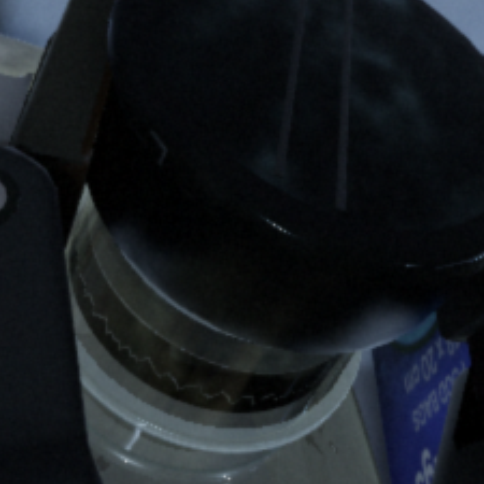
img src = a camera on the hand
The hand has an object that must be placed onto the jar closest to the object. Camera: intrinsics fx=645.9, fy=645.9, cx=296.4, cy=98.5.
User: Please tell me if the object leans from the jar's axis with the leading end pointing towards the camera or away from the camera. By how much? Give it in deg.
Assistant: away, 10°
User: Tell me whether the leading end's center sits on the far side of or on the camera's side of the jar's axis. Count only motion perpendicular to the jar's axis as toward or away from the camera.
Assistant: camera's side
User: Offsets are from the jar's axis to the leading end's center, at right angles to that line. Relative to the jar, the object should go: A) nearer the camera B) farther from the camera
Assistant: B
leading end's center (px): (283, 162)
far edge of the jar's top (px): (294, 139)
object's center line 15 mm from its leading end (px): (329, 88)
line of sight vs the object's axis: 46°
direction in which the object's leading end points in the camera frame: [-0.39, 0.68, 0.63]
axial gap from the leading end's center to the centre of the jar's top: 13.7 mm
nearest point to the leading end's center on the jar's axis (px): (288, 148)
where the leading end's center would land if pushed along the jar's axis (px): (245, 228)
